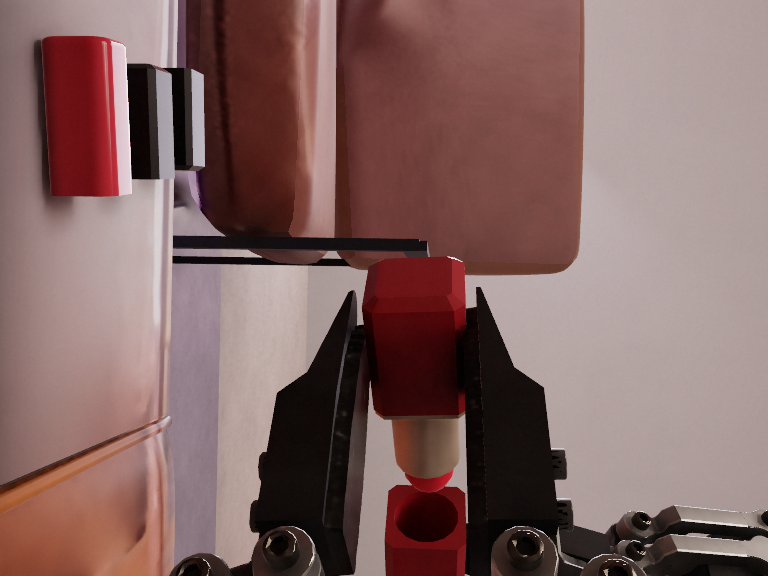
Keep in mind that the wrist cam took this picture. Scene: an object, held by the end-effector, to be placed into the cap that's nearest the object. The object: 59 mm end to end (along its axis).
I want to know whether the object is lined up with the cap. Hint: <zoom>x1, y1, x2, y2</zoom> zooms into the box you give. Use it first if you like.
<zoom>250, 226, 600, 576</zoom>
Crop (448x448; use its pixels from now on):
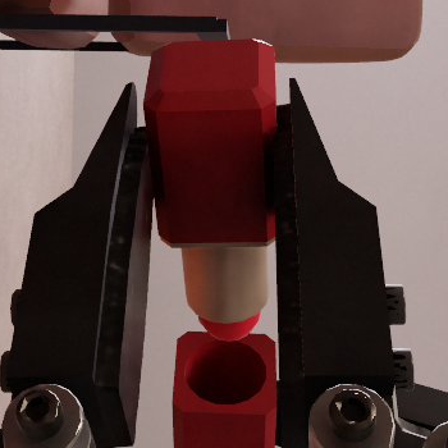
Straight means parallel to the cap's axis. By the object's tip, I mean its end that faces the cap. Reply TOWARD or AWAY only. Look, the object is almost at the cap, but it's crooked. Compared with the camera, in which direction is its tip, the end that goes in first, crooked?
TOWARD
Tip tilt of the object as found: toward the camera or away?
As found, the tip is tilted 2° toward the camera.
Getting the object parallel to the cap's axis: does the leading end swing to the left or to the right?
Left
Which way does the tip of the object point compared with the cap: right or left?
Right
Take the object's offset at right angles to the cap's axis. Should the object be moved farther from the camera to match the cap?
Yes
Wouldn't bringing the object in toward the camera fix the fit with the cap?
No
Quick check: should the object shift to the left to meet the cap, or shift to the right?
It should shift to the left.
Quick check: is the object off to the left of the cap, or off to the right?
It's off to the right.
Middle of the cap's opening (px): [225, 371]
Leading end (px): [230, 329]
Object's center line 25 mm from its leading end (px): [222, 228]
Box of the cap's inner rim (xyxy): [184, 339, 266, 404]
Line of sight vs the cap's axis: 40°
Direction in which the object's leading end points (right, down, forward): [0.08, 0.84, 0.53]
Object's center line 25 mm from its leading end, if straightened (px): [231, 231]
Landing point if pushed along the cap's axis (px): [229, 388]
